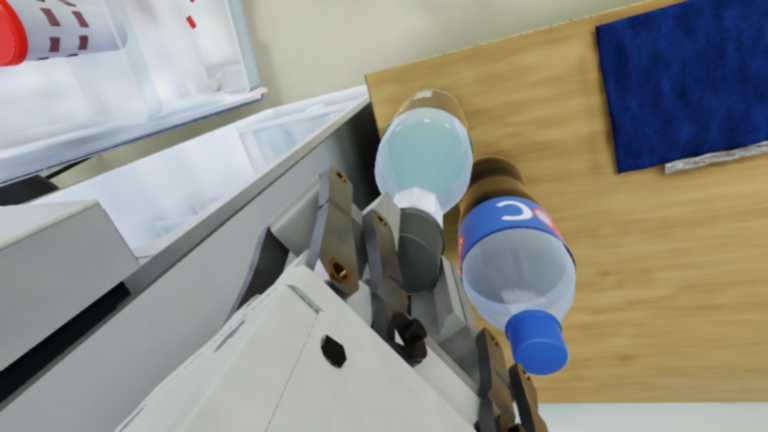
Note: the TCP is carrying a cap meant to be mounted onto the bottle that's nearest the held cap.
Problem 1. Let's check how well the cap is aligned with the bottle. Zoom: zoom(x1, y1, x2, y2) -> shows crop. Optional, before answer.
zoom(360, 190, 460, 290)
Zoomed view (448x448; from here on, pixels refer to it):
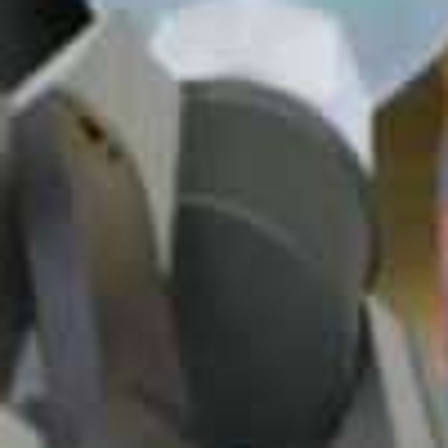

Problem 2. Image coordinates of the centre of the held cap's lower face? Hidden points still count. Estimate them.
(222, 225)

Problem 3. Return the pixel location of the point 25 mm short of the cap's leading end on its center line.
(185, 335)

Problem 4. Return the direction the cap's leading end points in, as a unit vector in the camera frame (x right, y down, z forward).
[0.22, -0.40, 0.89]

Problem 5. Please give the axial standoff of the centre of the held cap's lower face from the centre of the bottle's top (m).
0.003 m

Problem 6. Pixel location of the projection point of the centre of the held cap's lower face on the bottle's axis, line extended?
(234, 191)

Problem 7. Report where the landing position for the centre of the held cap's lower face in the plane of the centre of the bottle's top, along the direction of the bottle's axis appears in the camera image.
(224, 212)

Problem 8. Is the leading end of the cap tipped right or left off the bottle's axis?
Right

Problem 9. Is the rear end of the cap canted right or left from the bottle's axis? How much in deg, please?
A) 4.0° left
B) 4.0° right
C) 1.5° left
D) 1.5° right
A

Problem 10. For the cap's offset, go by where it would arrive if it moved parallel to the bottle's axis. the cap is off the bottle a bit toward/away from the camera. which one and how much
away, 5 mm

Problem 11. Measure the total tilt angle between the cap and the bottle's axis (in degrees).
5.0°
